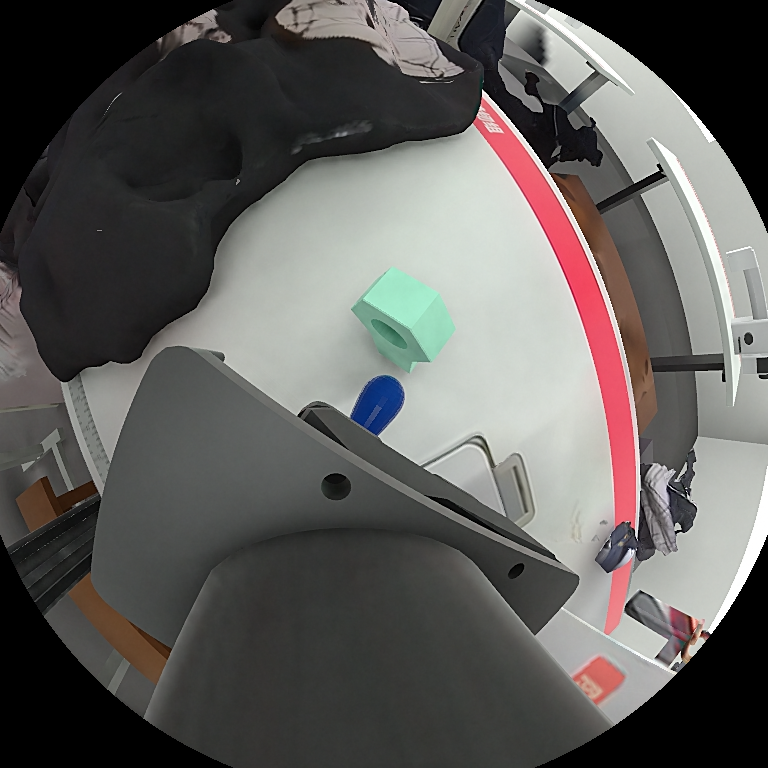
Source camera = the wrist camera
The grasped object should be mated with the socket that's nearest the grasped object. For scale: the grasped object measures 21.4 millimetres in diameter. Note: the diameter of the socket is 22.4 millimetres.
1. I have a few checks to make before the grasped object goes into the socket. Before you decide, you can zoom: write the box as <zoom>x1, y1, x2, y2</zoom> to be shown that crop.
<zoom>340, 290, 480, 430</zoom>
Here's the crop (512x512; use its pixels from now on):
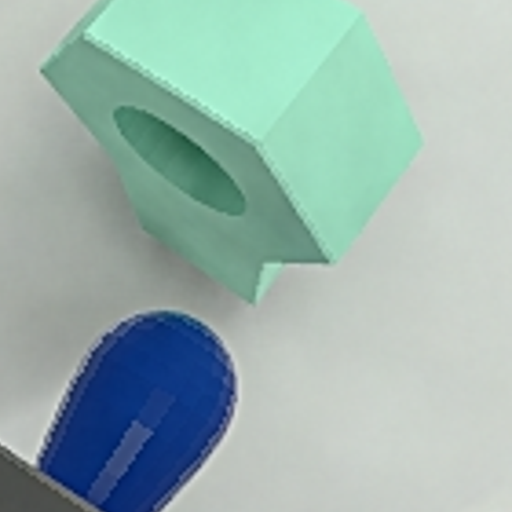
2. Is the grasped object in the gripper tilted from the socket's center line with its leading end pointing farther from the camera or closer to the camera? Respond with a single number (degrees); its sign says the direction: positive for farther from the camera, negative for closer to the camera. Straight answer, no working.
1
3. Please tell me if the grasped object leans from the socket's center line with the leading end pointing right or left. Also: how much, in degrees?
Left, 5 deg
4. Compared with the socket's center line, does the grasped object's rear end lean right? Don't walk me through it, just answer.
Yes
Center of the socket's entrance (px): (179, 162)
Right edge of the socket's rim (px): (245, 213)
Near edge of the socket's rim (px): (190, 139)
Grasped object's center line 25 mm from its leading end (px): (99, 481)
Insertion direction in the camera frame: [0.60, -0.79, 0.13]
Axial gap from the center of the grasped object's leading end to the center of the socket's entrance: 15.5 mm
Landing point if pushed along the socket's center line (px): (268, 234)
